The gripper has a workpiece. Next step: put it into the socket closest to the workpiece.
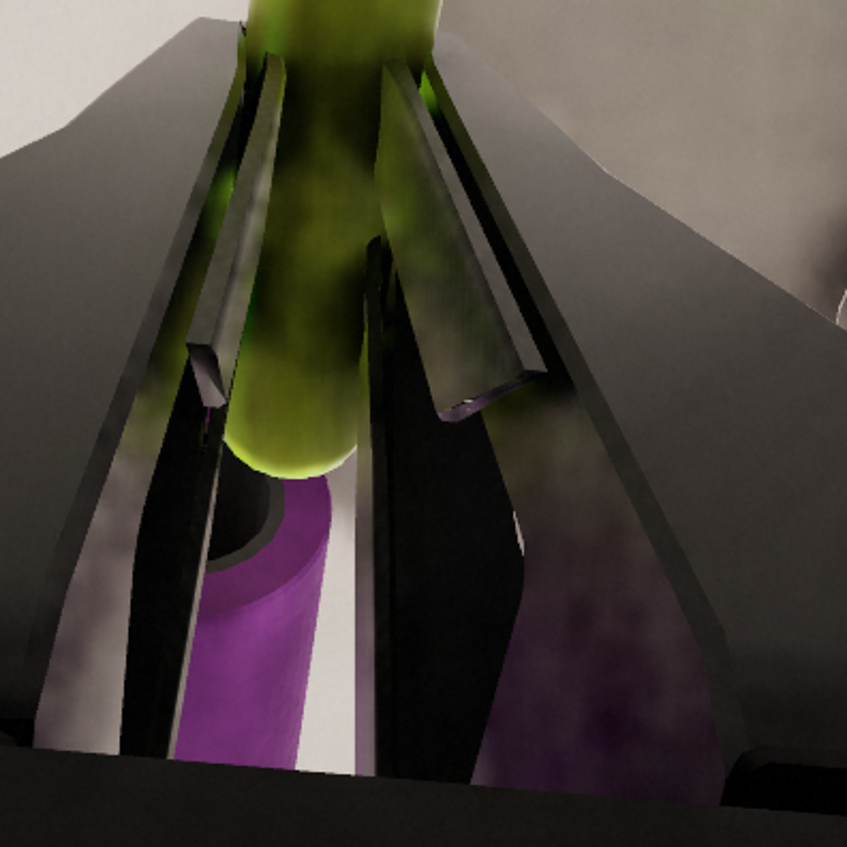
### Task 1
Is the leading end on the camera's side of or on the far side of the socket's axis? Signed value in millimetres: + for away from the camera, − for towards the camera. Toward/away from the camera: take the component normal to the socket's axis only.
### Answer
-12.0

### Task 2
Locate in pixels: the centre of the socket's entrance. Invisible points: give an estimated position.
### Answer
(178, 494)

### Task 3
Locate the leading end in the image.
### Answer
(289, 446)

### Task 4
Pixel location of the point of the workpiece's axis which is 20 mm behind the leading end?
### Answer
(314, 240)

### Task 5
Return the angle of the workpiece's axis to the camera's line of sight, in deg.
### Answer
46

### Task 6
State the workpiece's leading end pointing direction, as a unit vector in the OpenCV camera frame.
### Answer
[-0.12, 0.87, 0.48]

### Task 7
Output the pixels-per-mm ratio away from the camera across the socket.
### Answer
8.3

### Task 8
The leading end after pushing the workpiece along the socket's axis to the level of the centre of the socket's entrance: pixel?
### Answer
(269, 608)
